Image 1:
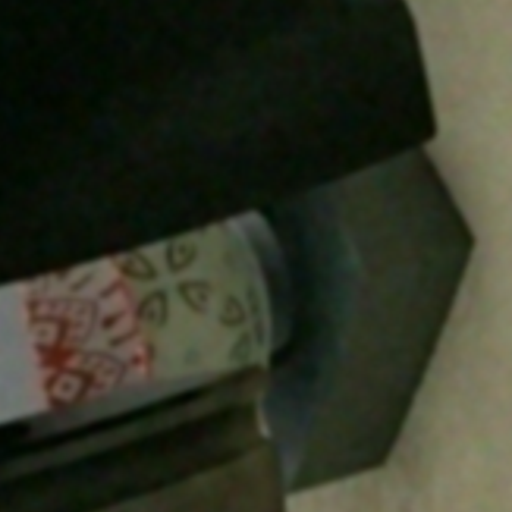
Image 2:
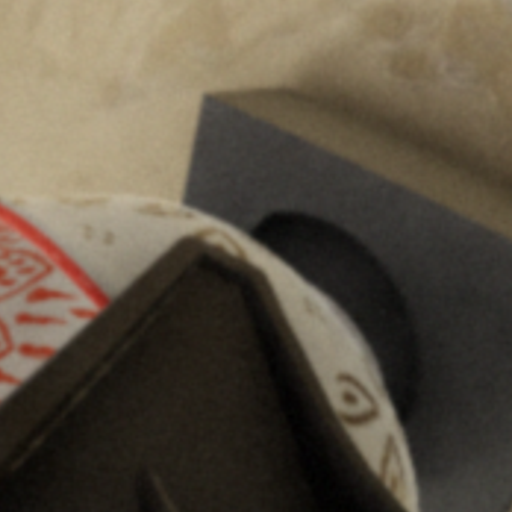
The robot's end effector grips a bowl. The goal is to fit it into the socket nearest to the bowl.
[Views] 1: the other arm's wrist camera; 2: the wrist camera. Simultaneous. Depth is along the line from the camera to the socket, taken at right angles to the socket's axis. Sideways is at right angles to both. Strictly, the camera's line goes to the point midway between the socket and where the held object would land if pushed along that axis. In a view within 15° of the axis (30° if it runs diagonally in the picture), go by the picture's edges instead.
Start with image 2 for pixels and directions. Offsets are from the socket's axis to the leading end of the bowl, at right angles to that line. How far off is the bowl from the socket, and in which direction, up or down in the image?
5.3 mm down

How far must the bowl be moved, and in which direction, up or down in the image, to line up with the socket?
5.3 mm up

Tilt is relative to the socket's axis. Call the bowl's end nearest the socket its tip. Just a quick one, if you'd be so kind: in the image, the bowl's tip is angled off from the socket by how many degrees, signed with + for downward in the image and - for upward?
-3.9°

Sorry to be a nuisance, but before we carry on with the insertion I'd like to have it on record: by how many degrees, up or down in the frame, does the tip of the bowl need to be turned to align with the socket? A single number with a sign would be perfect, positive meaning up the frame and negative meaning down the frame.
-3.9°

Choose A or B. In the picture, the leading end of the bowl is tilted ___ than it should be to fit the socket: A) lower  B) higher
B

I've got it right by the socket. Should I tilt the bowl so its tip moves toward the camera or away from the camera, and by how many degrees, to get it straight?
Tip away from the camera, 10.3°

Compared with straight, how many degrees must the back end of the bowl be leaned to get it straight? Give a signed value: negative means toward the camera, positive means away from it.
-10.3°

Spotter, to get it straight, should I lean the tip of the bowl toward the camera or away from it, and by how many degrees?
Away from the camera, 10.3°
